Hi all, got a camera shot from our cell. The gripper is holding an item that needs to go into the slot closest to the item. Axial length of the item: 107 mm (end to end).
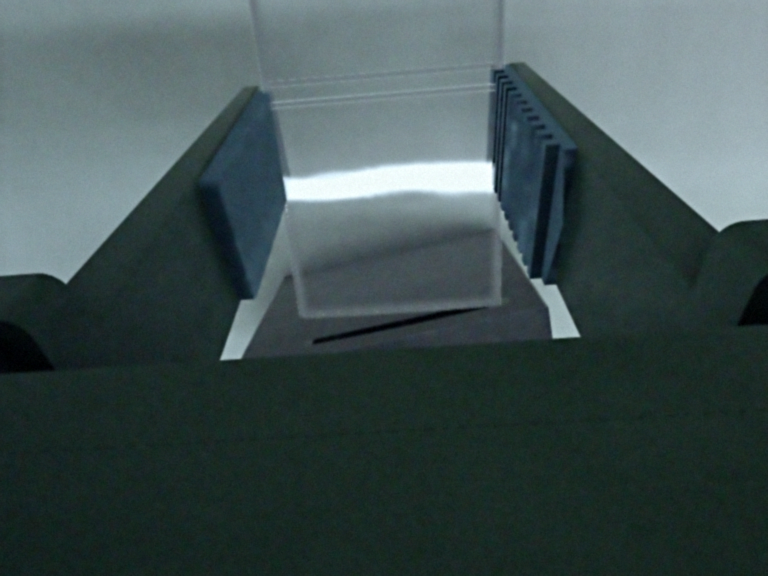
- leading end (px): (399, 312)
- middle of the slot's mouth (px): (404, 322)
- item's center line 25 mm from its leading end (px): (392, 217)
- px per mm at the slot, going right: 3.7
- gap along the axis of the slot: 6.8 mm
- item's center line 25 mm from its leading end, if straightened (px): (374, 219)
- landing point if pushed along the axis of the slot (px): (405, 334)
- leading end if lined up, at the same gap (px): (398, 301)
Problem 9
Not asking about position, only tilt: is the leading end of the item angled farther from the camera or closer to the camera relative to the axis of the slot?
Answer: farther
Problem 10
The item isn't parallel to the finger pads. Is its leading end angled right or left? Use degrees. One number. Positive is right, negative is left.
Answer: 0
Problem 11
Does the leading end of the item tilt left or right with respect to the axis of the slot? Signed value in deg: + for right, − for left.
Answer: -9
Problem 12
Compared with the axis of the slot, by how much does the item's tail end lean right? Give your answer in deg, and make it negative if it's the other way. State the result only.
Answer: 9
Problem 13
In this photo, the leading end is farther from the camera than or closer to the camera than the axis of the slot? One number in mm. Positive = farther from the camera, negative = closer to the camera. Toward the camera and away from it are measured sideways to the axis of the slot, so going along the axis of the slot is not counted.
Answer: -6.6
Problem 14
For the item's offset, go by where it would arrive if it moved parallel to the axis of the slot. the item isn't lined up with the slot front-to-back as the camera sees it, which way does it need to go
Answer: back, away from the camera
